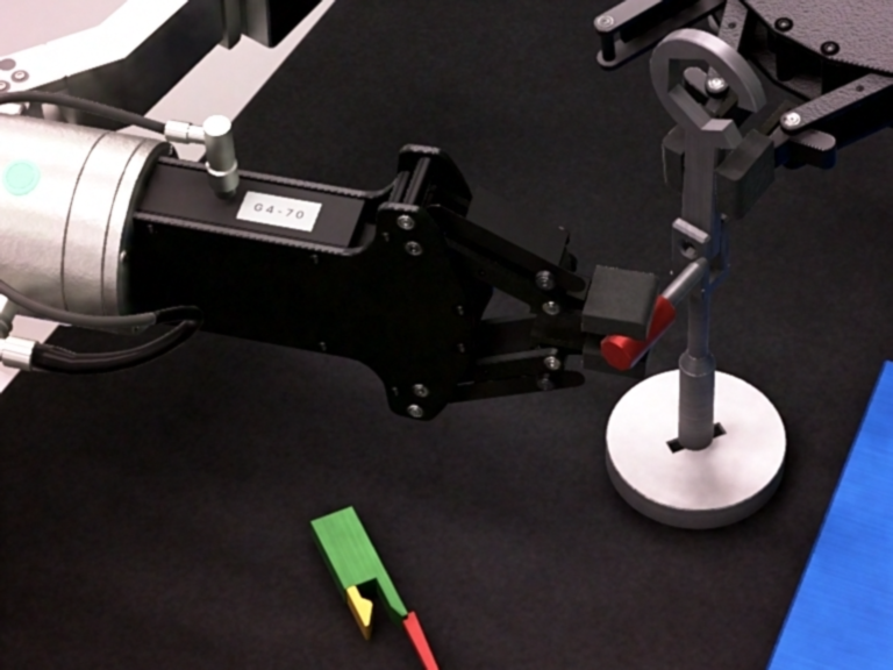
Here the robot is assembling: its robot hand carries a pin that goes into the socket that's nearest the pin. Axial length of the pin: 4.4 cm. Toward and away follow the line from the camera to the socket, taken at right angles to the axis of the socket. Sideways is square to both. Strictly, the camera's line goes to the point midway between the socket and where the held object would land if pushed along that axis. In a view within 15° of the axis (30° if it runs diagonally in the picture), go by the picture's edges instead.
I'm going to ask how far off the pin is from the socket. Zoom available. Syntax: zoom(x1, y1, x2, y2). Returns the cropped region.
zoom(610, 200, 750, 340)
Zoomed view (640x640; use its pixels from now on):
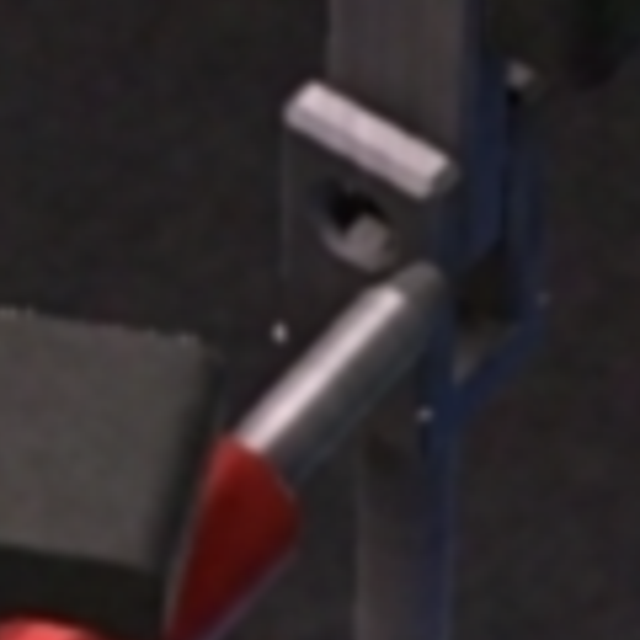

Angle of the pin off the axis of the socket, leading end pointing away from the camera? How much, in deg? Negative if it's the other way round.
4

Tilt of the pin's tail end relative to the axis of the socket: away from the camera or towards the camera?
Towards

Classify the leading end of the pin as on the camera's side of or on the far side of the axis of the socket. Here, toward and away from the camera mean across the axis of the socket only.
Camera's side

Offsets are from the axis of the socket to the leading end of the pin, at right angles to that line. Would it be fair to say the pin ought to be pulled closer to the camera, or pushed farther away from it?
pushed

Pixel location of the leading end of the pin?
(433, 278)

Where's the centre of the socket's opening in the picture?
(353, 222)

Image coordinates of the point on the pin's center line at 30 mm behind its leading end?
(154, 575)

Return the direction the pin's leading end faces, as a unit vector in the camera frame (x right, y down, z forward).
[0.61, -0.61, 0.51]

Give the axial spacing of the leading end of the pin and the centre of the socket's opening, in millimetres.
2.0 mm

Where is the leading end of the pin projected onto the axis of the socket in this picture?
(334, 241)

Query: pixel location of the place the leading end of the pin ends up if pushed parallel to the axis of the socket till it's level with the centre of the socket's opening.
(452, 259)
